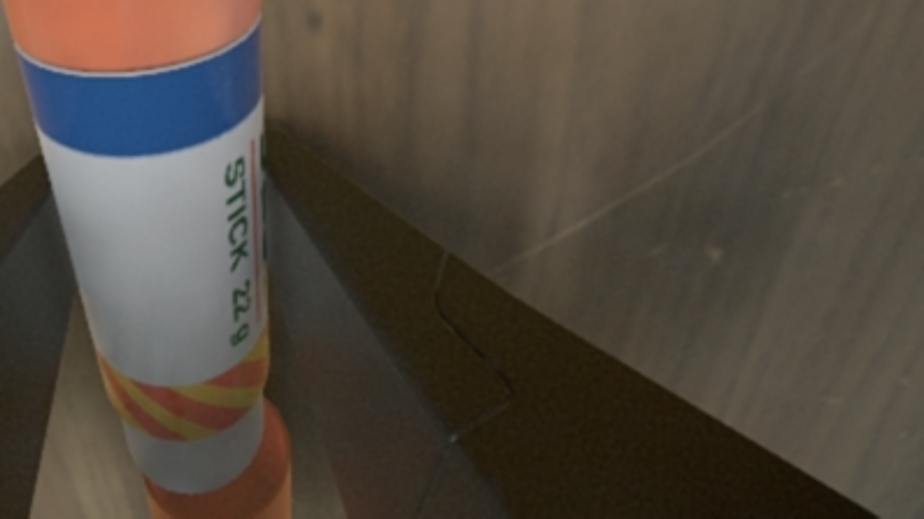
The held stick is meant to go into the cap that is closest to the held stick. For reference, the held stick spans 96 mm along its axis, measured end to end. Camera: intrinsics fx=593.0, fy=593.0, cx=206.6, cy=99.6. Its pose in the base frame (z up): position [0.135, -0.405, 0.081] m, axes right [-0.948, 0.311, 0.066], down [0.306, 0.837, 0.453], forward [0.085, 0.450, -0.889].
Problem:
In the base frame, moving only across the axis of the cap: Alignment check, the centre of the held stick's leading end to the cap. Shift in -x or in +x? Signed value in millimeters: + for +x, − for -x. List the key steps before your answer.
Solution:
Move right ≈ 3.0 mm, along [-0.97, 0.24, -0.05]
Move away from the camera ≈ -1.6 mm, along [0.05, -0.01, -1.00]
x: 3.0 × -0.97 + -1.6 × 0.05 = -3.0 mm
Final answer: -3.0
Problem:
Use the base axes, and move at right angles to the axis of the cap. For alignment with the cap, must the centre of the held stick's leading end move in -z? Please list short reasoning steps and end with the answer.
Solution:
Move right ≈ 3.0 mm, along [-0.97, 0.24, -0.05]
Move away from the camera ≈ -1.6 mm, along [0.05, -0.01, -1.00]
z: 3.0 × -0.05 + -1.6 × -1.0 = 1.5 mm
Final answer: No
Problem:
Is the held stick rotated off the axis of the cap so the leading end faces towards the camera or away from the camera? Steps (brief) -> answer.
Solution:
If it were straight, the held stick would be seen about 35° from end-on
It's seen about 30° from end-on
Its back end leans 35 - 30 = 5° towards the camera, so its leading end points away from the camera
Final answer: Away
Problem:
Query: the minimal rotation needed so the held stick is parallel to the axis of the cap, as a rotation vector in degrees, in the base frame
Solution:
[5, -1, 0]
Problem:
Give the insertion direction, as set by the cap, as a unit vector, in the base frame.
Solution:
[0.24, 0.97, 0.00]
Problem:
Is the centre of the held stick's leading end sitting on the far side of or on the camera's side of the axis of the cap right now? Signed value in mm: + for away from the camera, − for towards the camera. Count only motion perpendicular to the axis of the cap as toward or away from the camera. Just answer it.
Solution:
1.6
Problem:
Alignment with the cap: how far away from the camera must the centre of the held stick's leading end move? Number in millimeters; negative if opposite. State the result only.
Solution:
-1.6
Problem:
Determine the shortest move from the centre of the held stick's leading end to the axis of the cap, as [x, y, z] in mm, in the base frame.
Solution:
[-3.0, 0.7, 1.4]
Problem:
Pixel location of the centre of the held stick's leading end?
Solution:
(194, 419)
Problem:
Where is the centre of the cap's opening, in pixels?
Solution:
(214, 445)
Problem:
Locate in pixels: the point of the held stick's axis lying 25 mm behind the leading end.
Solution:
(182, 329)
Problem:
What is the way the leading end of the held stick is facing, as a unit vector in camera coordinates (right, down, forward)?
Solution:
[0.07, 0.85, 0.53]
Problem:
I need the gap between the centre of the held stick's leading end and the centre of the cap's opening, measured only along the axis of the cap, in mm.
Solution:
5.9
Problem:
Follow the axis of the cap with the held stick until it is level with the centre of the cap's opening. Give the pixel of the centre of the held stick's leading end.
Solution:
(197, 440)
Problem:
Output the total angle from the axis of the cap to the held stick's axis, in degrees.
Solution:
5
